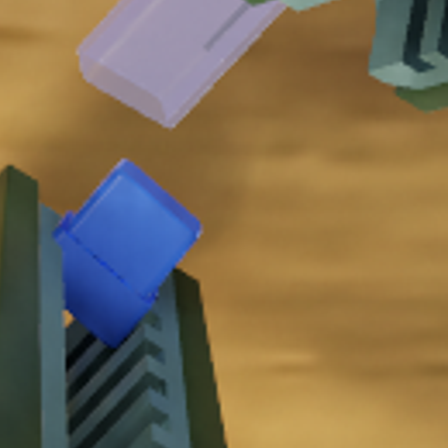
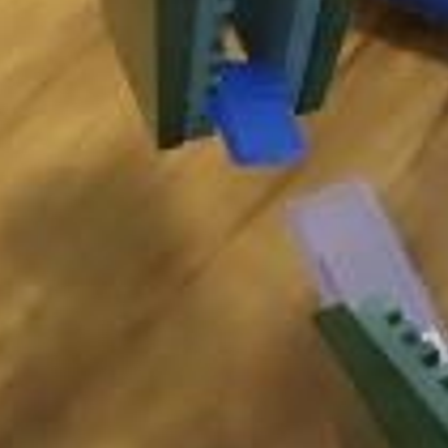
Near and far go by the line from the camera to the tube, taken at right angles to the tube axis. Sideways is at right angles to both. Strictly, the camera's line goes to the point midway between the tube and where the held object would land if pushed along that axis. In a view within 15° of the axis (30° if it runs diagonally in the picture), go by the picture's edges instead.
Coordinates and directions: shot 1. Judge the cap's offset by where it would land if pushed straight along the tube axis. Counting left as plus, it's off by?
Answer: -9 mm
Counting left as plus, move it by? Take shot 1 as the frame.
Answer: 9 mm
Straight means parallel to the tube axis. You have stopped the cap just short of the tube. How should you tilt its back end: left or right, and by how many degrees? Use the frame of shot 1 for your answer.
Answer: Left, 3°
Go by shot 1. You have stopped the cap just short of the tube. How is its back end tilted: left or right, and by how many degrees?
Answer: Right, 3°
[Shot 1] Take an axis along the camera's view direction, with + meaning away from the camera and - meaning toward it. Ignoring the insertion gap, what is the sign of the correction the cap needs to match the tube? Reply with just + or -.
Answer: +
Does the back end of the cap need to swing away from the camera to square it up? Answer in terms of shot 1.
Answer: Yes
